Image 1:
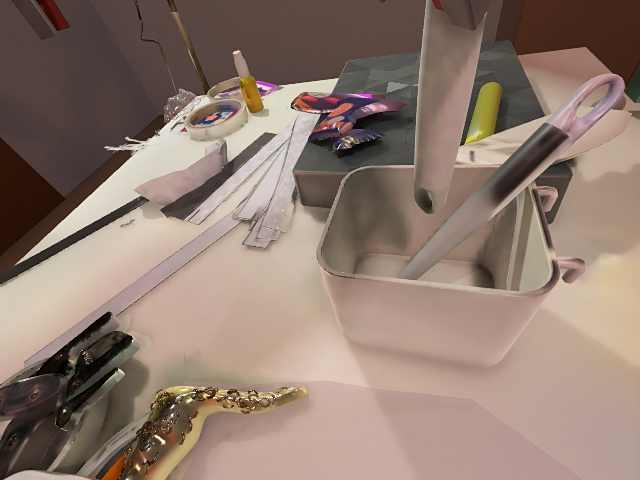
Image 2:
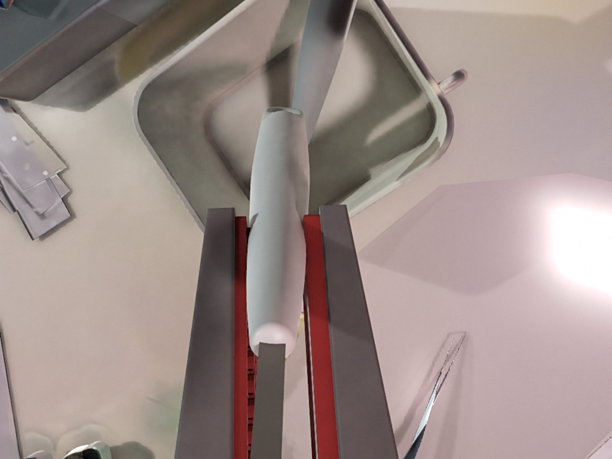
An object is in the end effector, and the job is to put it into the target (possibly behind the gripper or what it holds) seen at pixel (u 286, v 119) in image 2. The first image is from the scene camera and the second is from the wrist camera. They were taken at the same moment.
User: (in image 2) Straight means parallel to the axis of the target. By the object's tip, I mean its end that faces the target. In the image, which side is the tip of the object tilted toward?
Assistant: Left
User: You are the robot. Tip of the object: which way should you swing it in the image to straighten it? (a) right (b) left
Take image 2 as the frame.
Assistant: a
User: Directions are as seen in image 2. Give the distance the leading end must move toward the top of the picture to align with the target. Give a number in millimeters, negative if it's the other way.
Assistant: -1
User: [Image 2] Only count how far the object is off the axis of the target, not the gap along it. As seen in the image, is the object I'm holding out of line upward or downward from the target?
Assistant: upward
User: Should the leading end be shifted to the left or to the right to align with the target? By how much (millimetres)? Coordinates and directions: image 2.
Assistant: 0 mm
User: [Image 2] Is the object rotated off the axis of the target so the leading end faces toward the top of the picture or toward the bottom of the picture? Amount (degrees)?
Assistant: 13.6° up
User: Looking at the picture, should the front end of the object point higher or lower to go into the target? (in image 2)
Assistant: lower
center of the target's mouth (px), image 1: [426, 214]
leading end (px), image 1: [428, 208]
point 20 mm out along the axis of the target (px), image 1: [429, 179]
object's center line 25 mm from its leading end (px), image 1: [432, 174]
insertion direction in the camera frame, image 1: [0.19, 0.66, 0.72]
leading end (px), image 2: [283, 115]
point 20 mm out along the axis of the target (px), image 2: [273, 118]
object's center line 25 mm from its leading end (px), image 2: [282, 134]
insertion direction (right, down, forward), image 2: [0.16, -0.15, 0.98]
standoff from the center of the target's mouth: 3 mm
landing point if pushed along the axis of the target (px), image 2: [285, 115]
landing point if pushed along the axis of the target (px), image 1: [427, 213]
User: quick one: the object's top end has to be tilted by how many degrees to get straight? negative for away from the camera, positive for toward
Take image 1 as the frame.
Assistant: -17.1°
